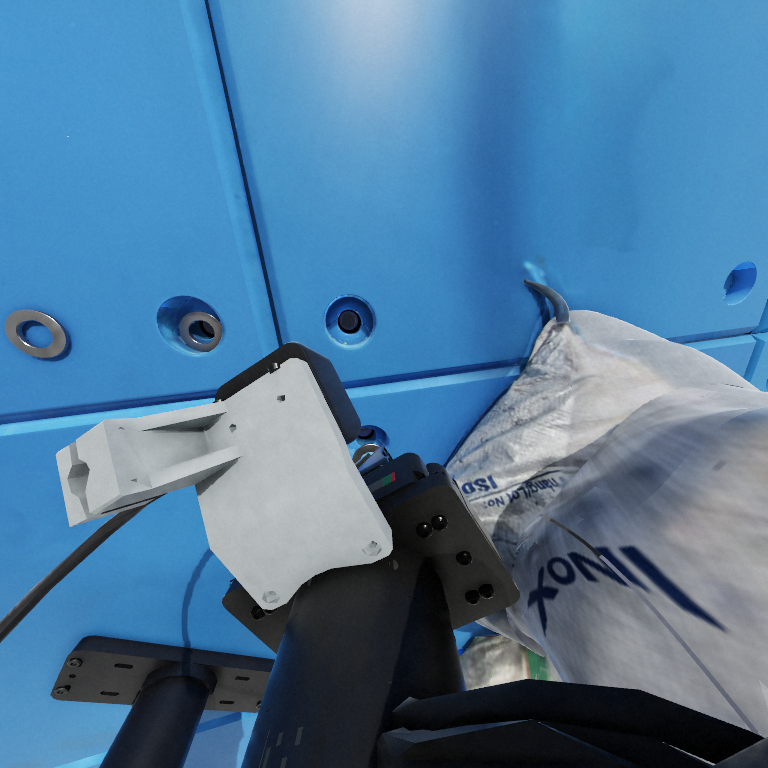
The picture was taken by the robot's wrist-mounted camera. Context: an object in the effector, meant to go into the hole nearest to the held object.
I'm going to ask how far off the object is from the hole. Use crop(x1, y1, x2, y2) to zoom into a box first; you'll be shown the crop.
crop(320, 390, 420, 490)
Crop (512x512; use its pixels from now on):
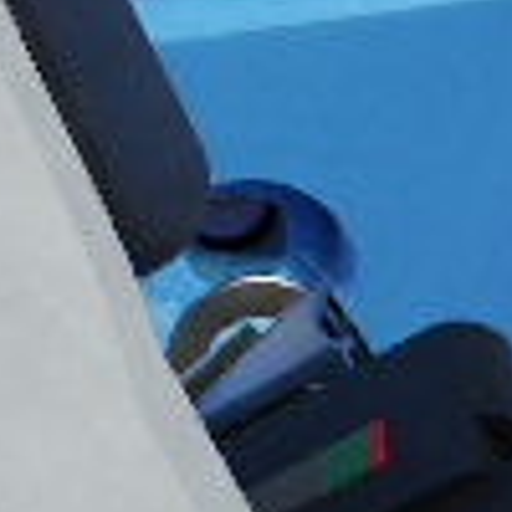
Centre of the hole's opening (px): x=244, y=283
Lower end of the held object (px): x=257, y=362
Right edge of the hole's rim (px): x=355, y=259
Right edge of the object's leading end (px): x=349, y=344
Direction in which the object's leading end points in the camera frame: [-0.09, -0.11, 0.99]
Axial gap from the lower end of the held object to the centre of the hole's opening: 22 mm
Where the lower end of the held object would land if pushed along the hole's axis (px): x=244, y=291

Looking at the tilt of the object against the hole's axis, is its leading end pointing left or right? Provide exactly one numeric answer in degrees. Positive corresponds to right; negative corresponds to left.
3

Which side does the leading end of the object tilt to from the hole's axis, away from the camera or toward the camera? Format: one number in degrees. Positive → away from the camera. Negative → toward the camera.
10

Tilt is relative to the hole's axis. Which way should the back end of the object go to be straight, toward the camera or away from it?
Away from the camera, by 10°.

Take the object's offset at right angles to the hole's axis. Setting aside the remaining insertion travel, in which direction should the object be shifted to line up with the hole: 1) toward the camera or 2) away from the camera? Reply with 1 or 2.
1

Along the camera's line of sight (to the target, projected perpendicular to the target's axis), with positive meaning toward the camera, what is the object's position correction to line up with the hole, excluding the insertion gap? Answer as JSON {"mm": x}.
{"mm": 2}
